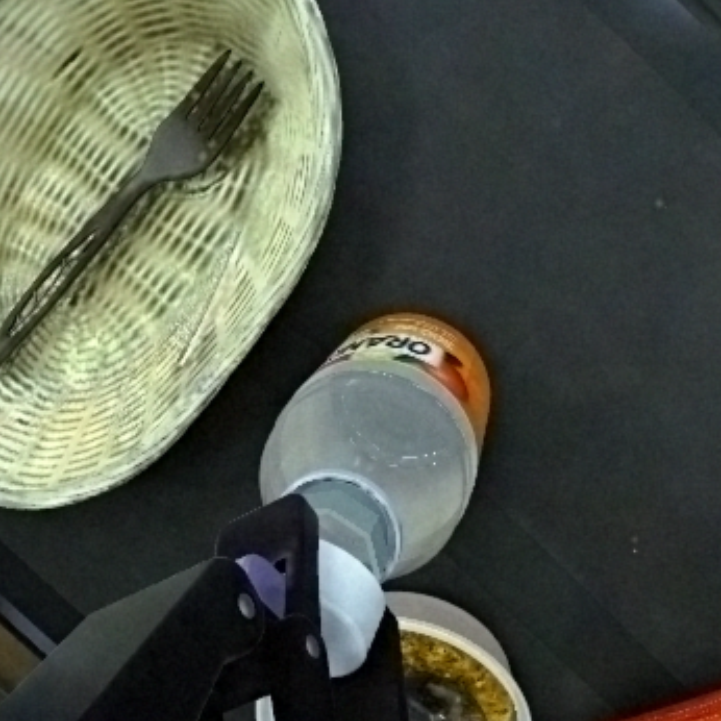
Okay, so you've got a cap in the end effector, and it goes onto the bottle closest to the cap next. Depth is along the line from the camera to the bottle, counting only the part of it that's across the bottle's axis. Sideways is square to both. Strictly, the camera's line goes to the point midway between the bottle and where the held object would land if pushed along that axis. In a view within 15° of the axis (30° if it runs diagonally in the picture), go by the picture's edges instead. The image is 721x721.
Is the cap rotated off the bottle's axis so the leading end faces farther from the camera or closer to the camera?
closer
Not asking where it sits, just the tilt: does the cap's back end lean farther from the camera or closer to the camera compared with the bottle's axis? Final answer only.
farther
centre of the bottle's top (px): (320, 563)
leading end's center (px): (311, 584)
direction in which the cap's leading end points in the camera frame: [0.35, -0.68, 0.65]
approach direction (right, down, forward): [0.24, -0.40, 0.88]
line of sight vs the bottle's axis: 32°
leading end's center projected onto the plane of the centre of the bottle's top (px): (321, 564)
